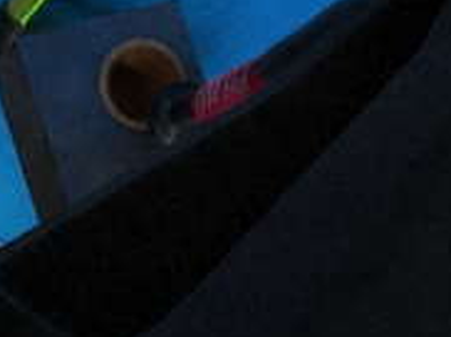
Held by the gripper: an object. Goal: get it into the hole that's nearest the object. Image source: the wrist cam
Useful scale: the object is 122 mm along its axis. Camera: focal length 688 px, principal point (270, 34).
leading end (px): (175, 119)
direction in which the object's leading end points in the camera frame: [-0.53, 0.29, 0.80]
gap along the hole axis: 3.6 mm
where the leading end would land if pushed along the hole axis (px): (169, 121)
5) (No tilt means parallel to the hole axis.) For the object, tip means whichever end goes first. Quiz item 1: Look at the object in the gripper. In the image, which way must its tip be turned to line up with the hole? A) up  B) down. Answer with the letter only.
A
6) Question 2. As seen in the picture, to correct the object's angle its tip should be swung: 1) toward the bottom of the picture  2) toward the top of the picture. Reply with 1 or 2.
2
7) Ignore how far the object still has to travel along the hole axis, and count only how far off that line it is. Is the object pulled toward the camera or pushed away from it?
pushed
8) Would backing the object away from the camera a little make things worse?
Yes
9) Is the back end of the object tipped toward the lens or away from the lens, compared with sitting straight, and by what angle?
Away from the lens, 5°
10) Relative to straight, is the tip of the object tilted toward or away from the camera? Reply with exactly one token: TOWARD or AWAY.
TOWARD
